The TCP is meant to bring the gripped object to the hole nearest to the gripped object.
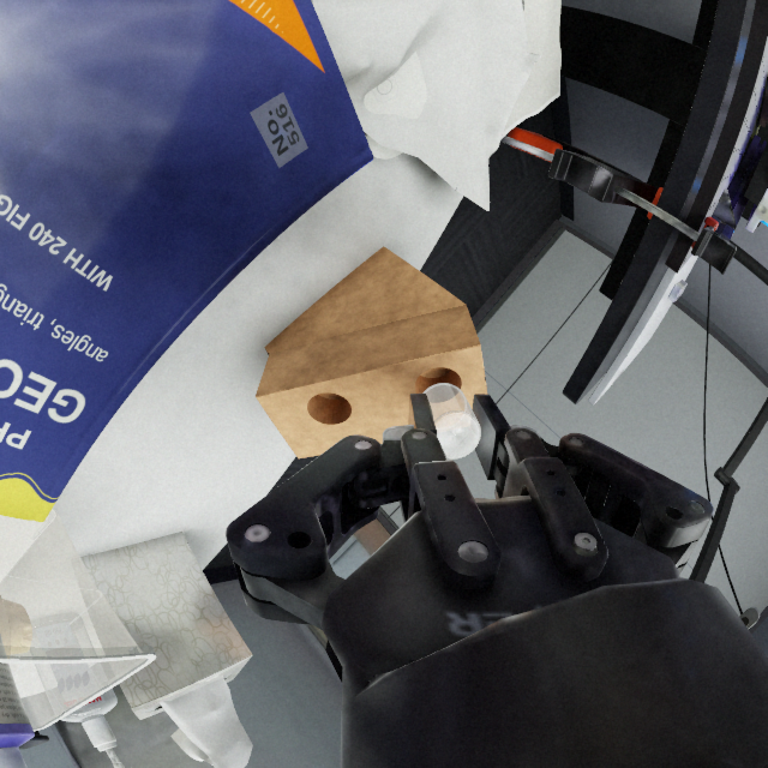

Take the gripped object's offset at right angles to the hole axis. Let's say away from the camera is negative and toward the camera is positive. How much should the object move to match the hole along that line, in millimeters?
-2.2 mm

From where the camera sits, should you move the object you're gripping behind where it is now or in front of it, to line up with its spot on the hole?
Behind

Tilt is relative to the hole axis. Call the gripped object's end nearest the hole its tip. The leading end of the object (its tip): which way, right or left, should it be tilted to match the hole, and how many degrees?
Right, 5°

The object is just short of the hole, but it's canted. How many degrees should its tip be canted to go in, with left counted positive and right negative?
-5°

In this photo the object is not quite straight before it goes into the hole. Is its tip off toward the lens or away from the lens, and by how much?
Away from the lens, 24°

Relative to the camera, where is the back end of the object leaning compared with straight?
Toward the camera
